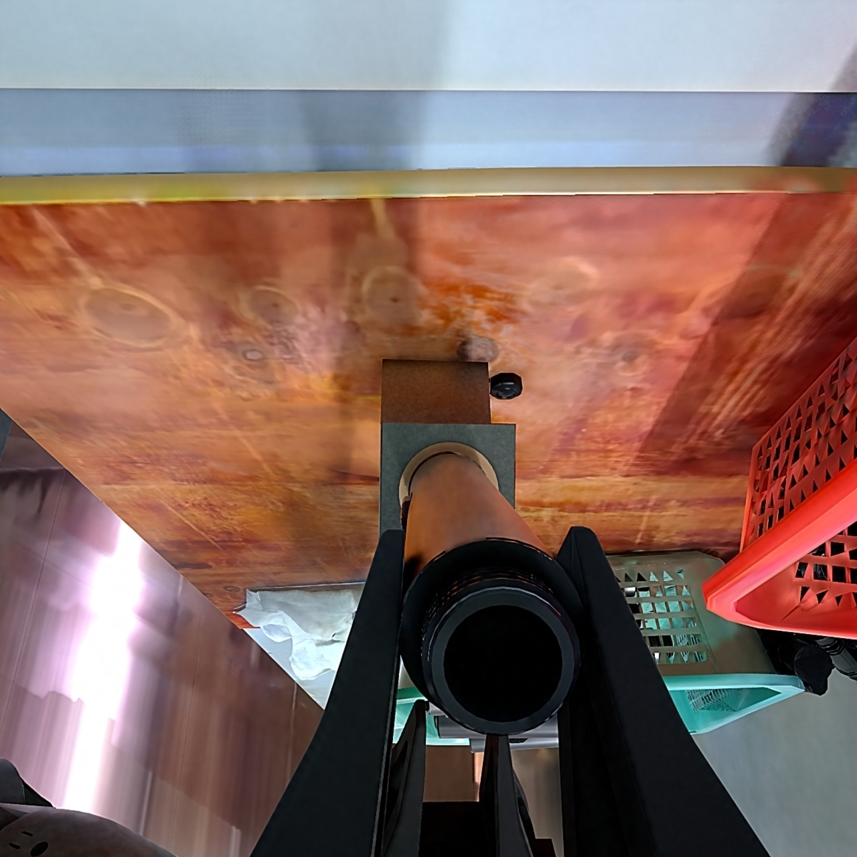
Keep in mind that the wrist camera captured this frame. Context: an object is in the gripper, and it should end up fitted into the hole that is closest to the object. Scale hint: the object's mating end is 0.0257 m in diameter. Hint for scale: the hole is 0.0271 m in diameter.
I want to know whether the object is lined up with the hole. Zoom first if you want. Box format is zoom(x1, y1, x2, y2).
zoom(370, 420, 510, 560)
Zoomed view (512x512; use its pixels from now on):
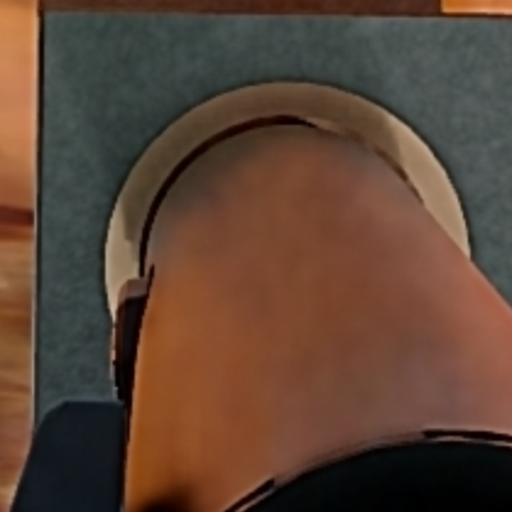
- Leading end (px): (288,266)
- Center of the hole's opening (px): (288,265)
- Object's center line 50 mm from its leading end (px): (318,361)
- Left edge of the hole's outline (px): (138,266)
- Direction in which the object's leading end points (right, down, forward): [-0.01, -0.05, 1.00]

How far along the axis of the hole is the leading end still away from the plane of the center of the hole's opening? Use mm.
Unclear when looking along the axis: roughly 0 to 12 mm. A side view would help.
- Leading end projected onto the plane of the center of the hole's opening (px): (287,265)

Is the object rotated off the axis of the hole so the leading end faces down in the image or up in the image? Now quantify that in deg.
Up, 4°

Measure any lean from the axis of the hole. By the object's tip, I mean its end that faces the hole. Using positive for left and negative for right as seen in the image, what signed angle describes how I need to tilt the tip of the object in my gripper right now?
3°

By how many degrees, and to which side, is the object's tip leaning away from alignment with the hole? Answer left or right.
3 degrees, right
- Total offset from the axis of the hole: 0.1 mm
